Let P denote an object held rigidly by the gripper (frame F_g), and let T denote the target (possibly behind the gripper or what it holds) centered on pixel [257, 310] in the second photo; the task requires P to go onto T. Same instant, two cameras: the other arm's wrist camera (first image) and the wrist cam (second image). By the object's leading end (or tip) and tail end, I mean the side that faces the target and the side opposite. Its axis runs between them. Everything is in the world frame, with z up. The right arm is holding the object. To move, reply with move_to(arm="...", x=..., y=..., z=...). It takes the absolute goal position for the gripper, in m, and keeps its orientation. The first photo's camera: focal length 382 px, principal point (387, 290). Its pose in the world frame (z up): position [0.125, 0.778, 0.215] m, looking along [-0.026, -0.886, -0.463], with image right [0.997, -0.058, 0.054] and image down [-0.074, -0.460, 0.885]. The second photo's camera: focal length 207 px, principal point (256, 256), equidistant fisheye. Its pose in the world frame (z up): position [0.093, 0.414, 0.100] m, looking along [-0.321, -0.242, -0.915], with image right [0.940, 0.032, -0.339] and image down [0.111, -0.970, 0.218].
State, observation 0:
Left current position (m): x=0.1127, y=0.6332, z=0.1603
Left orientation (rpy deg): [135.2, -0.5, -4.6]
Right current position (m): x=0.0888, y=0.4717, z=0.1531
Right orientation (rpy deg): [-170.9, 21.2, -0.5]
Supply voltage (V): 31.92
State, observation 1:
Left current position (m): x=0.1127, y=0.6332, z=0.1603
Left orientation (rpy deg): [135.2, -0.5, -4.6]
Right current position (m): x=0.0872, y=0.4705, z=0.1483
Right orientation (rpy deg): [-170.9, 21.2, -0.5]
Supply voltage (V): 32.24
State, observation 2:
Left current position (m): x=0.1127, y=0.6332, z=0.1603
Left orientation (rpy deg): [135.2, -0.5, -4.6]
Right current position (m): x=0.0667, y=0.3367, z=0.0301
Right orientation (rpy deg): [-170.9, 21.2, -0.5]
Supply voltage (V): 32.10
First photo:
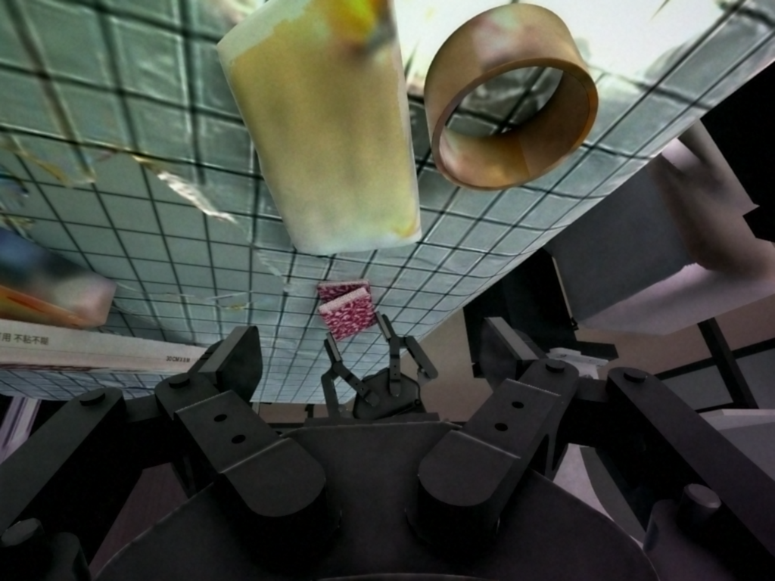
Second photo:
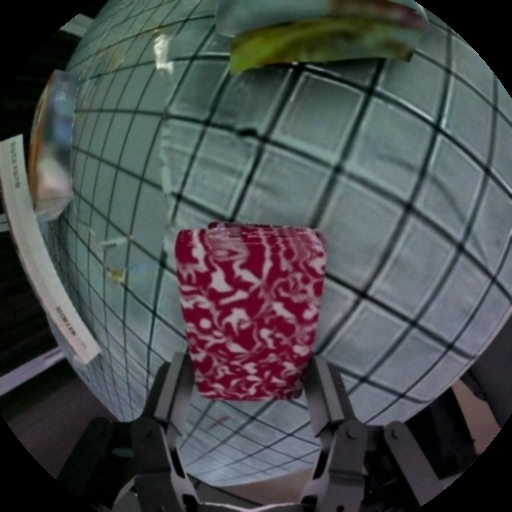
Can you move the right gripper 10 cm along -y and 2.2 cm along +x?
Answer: move_to(arm="right", x=0.0887, y=0.2367, z=0.0301)

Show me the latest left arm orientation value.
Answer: [135.2, -0.5, -4.6]

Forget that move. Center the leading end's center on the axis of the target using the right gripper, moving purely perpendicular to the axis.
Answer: move_to(arm="right", x=0.0663, y=0.3370, z=0.0301)
